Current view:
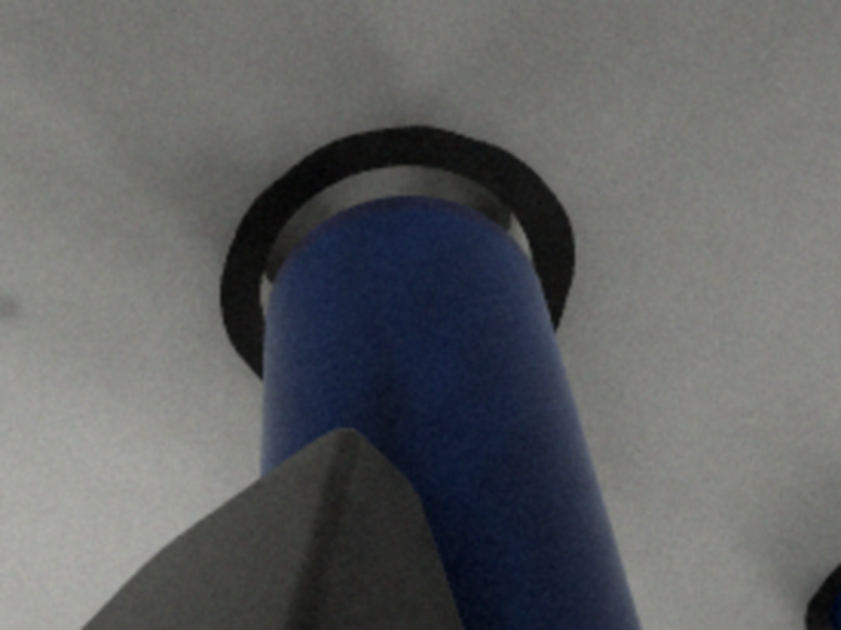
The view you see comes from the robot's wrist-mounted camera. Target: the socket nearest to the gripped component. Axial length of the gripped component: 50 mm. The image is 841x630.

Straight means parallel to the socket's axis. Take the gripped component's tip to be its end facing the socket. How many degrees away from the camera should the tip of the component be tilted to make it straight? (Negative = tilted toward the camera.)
-7°
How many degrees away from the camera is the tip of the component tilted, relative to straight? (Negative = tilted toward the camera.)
7°
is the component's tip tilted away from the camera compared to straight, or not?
yes
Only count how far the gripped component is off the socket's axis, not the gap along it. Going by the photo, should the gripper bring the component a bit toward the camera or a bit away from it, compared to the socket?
A bit away from the camera, 3 mm.
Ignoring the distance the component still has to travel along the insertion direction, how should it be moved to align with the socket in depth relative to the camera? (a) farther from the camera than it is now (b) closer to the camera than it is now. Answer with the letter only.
a
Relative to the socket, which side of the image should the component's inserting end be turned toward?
Left
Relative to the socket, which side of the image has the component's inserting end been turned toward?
Right
